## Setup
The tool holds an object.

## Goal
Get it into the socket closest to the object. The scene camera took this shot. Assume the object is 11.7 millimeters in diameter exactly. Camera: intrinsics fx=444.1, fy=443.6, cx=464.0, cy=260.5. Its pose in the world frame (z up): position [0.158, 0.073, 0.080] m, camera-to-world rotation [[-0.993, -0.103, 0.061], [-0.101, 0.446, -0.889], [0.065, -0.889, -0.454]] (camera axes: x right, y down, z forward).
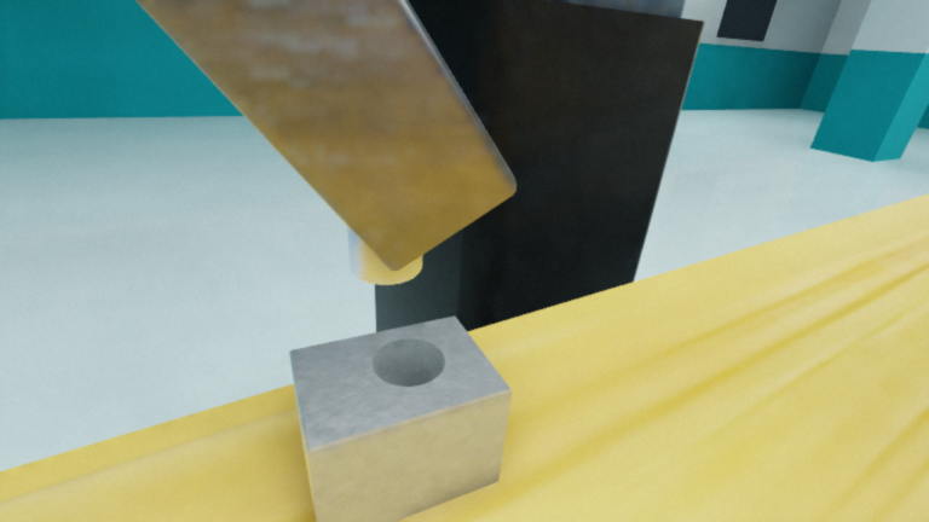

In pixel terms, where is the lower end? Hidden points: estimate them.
(386, 267)

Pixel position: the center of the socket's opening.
(409, 361)

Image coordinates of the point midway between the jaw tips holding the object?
(432, 184)

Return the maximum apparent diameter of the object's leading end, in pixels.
72 px

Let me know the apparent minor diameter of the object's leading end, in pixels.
34 px

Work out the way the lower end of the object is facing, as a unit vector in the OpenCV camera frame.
[-0.07, 0.88, 0.47]

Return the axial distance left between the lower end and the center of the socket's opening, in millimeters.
20 mm

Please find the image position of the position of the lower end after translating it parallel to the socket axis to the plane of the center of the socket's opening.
(388, 364)

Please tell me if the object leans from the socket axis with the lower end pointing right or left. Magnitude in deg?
0 degrees

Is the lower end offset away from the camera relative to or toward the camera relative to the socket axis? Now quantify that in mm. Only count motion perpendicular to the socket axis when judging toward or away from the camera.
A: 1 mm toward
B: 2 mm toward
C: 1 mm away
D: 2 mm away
A

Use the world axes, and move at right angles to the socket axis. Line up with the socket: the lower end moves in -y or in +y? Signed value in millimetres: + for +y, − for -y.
-2

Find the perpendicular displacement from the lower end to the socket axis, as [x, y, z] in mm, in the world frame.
[-3.6, -1.6, 0.0]
